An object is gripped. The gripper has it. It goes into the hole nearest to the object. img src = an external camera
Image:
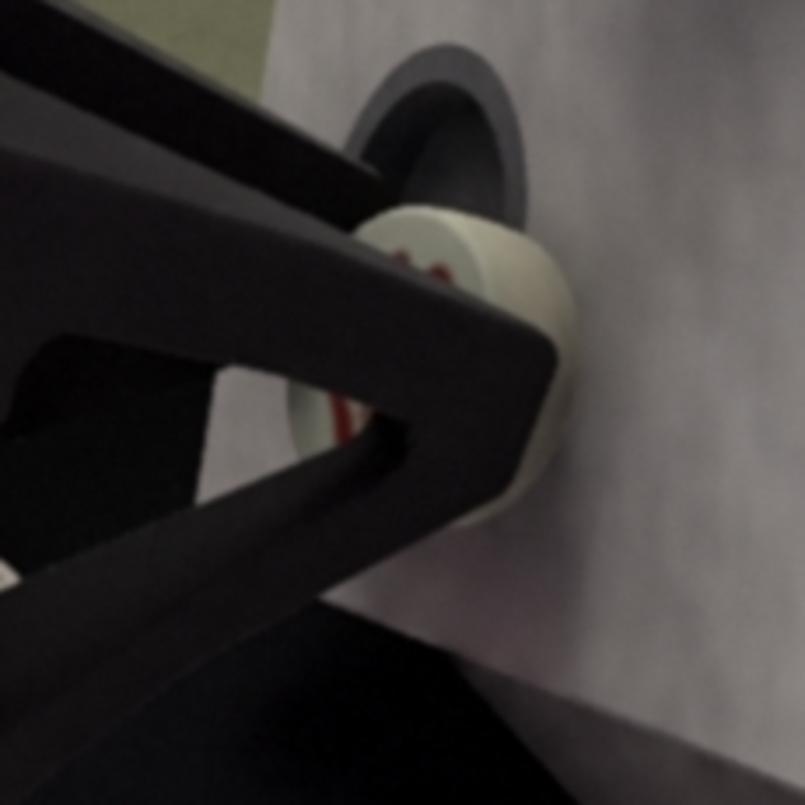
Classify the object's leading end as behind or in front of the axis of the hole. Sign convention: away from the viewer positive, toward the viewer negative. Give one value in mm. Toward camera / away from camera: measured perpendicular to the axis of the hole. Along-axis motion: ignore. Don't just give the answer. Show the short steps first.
Leading end at (472, 379), hole at (413, 249)
Gap along the axis ≈ 2.9 mm
Pushed straight in, it lands at (500, 383)
Its miss has a component of 107.0 px toward the viewer
Scale that way ≈ 5.75 px/mm
Offset = 107.0 / 5.75 = 18.6 mm
Answer: -18.6

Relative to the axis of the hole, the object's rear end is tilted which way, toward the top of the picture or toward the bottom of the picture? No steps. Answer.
up

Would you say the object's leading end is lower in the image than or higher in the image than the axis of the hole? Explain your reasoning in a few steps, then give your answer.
Leading end at (472, 379), hole at (413, 249)
Gap along the axis ≈ 2.9 mm
Pushed straight in, it lands at (500, 383)
Its miss has a component of 120.8 px toward the bottom of the picture
Scale that way ≈ 11.18 px/mm
Offset = 120.8 / 11.18 = 10.8 mm
Answer: lower

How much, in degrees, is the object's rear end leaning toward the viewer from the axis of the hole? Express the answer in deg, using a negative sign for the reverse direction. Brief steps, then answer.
Leading end at (472, 379)
10 mm back along its center line: (387, 358)
If it were straight, that would be at (372, 366)
The difference has a component of 11.5 px toward the viewer
At about 5.83 px/mm, that's 11.5 / 5.83 = 2.0 mm
Its rear end leans asin(2.0 / 10) = 12° that way, so its leading end points away from the viewer
Answer: 12

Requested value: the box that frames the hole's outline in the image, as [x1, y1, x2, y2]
[330, 80, 505, 415]

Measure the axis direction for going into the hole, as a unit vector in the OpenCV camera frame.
[0.92, 0.07, 0.38]

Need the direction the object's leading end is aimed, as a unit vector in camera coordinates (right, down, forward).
[0.82, 0.12, 0.57]

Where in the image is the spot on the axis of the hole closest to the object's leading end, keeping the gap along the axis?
(386, 245)

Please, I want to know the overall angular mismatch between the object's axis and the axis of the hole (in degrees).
12°

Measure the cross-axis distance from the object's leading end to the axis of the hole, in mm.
21.5 mm
